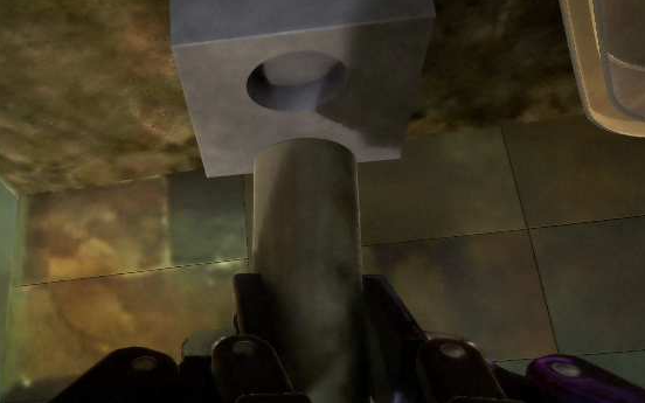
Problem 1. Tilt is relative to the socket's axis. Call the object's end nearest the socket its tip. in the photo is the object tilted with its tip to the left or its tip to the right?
right
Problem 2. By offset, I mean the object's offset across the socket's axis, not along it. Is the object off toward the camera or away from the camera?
toward the camera
